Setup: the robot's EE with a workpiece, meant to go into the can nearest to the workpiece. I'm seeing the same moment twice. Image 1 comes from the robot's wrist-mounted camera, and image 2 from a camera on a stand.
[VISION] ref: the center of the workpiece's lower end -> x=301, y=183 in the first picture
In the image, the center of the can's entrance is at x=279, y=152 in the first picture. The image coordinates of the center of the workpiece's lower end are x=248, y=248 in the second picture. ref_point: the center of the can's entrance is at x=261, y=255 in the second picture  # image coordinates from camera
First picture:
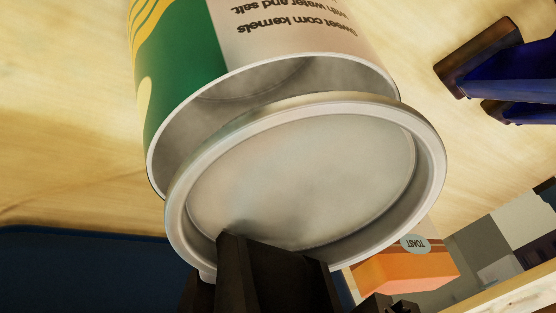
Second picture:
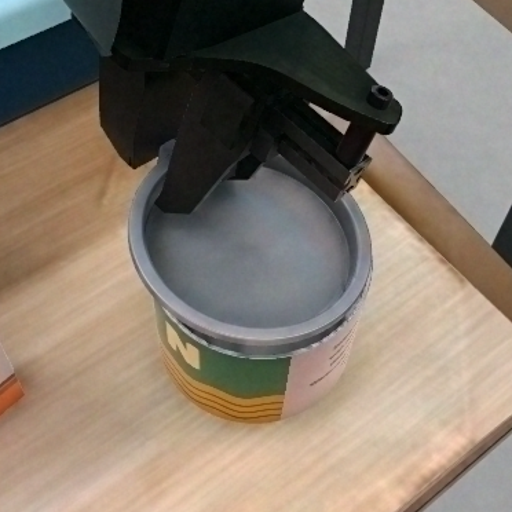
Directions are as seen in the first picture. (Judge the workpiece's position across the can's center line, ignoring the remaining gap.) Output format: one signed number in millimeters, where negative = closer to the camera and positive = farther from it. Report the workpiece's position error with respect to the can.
4.2

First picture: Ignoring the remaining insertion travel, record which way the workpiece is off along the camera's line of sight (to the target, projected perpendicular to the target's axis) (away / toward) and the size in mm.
Away, 4.2 mm

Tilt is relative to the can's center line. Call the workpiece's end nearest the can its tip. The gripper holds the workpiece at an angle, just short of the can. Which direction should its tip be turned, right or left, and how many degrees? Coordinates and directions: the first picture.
Left, 3 degrees

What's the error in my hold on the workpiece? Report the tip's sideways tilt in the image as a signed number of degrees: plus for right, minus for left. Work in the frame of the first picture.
3°

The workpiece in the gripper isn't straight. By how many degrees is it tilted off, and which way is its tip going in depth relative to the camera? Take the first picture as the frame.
9°, tip away from the camera

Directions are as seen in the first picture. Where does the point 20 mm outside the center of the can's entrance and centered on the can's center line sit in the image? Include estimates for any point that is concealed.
x=304, y=223

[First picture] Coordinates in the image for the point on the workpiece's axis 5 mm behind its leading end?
x=306, y=199

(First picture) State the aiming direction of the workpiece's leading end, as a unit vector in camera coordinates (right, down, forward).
[-0.20, -0.72, 0.67]

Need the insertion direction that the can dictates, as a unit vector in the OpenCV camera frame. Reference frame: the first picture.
[-0.28, -0.79, 0.54]

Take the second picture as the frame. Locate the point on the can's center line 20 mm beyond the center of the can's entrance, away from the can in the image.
x=265, y=217

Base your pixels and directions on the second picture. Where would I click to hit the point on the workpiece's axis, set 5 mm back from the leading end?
x=251, y=238

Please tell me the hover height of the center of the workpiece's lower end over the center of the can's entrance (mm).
8.0 mm

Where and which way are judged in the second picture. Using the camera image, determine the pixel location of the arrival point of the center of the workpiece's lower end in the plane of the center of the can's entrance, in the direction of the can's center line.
x=247, y=263

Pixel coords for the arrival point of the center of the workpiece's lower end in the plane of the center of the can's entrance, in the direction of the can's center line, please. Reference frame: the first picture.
x=292, y=157

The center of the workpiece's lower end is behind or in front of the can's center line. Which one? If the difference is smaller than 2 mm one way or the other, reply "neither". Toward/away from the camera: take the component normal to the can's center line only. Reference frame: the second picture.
In front

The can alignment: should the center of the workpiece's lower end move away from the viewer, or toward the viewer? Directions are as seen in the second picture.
Away

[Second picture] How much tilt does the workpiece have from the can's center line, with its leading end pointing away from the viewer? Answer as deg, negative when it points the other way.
-4
